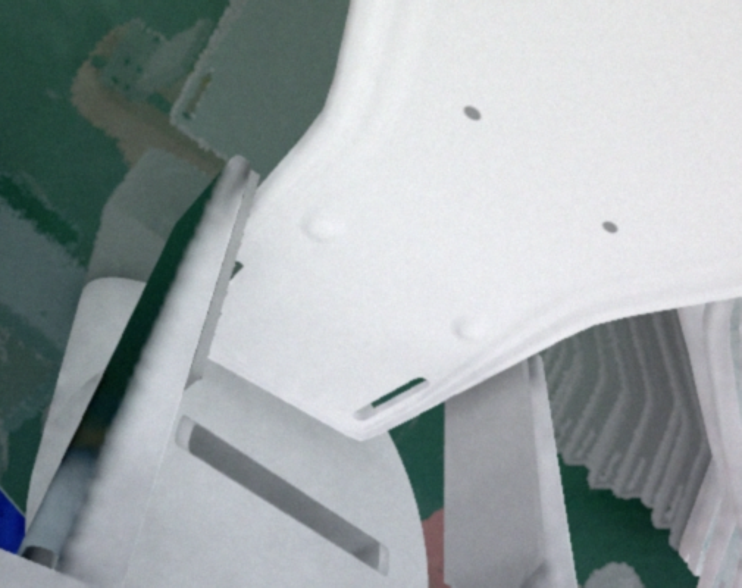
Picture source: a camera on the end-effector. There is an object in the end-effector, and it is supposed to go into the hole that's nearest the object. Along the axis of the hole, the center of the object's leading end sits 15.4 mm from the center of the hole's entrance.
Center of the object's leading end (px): (262, 378)
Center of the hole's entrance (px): (291, 500)
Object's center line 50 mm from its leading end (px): (400, 276)
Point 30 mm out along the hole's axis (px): (377, 465)
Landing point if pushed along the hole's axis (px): (223, 401)
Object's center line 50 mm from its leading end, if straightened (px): (419, 288)
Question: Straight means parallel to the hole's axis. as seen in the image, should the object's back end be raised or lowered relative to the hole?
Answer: it should be lowered.
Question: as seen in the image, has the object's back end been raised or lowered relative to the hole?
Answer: it's been raised.
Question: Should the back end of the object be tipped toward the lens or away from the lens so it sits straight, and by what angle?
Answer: Away from the lens, 5°
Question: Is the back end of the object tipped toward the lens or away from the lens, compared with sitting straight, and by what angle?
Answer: Toward the lens, 5°
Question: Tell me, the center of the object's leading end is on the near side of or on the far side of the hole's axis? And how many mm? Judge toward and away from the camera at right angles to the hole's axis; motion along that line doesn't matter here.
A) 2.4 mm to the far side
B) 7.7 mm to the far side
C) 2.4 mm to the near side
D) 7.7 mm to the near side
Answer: D
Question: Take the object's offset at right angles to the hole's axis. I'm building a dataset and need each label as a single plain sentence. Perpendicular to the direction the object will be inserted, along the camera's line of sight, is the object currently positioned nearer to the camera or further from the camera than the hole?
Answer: It is positioned nearer to the camera.
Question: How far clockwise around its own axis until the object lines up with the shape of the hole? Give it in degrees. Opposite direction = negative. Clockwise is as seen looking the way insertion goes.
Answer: 2
